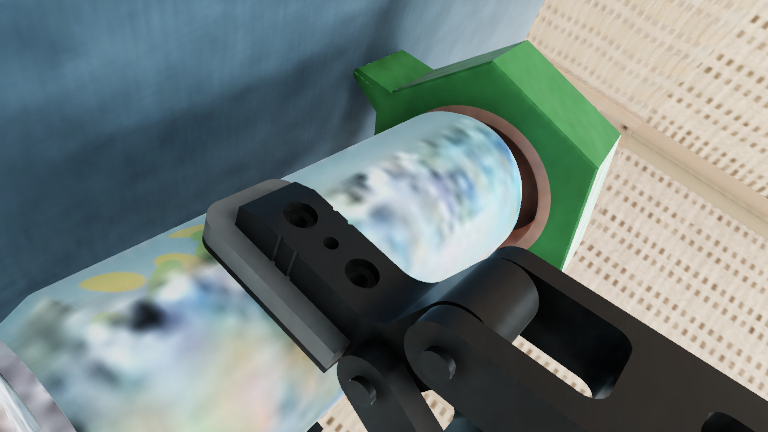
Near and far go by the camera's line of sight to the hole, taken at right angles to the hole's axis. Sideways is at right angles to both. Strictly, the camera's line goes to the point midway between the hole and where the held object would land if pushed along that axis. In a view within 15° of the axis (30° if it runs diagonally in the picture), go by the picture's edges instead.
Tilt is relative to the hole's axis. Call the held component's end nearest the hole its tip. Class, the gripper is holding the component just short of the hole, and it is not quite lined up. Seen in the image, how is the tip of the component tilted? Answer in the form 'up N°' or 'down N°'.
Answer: down 5°
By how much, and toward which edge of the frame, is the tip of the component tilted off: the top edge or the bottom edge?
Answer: 5° toward the bottom edge
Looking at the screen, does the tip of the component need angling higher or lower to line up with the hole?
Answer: Higher
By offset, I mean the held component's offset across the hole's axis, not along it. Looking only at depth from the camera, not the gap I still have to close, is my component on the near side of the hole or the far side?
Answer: It's on the near side.
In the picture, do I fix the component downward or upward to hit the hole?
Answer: Fix it downward in the picture.
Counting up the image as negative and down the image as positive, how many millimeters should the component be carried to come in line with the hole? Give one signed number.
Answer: +4.2 mm
